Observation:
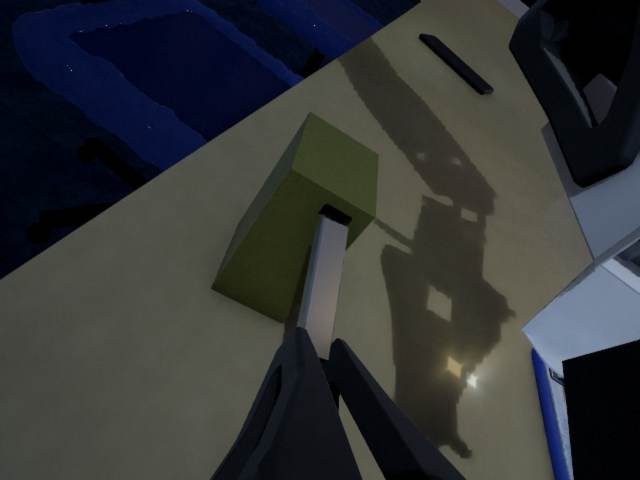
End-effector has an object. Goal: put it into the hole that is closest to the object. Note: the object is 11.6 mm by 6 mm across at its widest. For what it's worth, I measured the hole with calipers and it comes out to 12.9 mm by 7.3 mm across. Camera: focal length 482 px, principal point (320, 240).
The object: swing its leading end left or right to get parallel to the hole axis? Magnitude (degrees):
0 degrees

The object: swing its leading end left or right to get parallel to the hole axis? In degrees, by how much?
0 degrees

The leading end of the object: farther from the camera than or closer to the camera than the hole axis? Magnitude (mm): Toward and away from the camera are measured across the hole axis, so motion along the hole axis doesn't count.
0 mm

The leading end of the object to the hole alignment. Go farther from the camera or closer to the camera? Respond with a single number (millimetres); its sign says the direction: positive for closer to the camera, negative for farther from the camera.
0

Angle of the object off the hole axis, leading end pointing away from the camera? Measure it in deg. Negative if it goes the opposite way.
-20
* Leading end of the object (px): (333, 225)
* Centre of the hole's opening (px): (334, 216)
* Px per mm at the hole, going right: 2.5
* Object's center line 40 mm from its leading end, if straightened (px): (321, 298)
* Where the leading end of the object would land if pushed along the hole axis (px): (334, 216)
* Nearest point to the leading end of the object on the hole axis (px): (333, 226)
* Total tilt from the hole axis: 20 degrees
